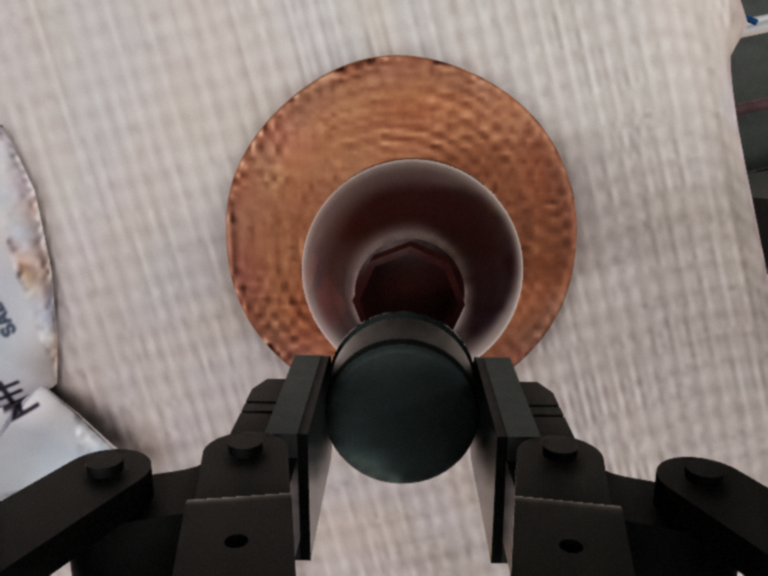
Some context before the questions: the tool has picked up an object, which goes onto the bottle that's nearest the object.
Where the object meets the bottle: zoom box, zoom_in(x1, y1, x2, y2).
zoom_in(240, 160, 650, 570)
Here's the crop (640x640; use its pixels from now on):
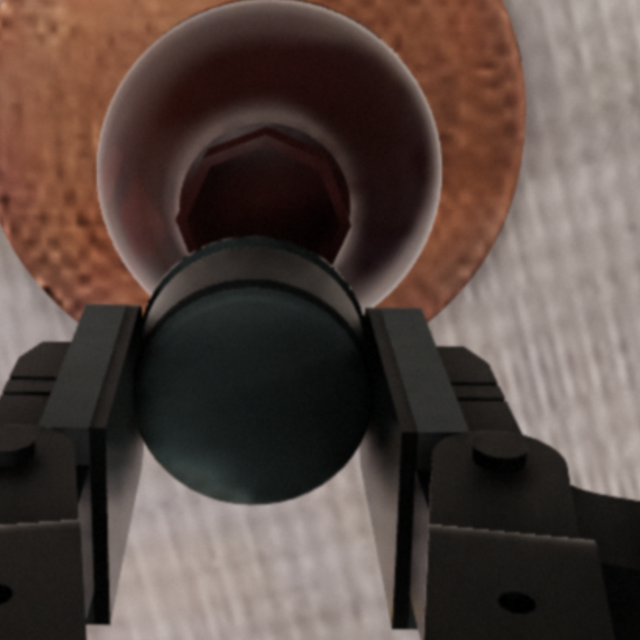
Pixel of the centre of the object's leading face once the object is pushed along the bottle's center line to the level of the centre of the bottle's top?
(254, 326)
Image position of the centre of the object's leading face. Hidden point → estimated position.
(253, 344)
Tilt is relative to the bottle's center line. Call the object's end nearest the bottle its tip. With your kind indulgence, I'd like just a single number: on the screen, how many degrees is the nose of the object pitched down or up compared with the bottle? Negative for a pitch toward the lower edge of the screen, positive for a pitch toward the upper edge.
+7°
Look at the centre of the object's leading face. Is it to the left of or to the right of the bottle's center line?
left
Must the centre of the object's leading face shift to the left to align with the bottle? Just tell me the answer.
no
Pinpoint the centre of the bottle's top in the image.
(262, 221)
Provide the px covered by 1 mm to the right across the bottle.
7.3
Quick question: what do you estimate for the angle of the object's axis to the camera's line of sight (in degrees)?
21°
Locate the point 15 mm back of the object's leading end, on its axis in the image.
(252, 390)
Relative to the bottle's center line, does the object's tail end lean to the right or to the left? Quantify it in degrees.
right, 1°
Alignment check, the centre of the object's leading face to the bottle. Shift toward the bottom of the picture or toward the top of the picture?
up
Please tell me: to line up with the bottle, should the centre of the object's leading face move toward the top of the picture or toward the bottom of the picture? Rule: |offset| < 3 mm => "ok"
up
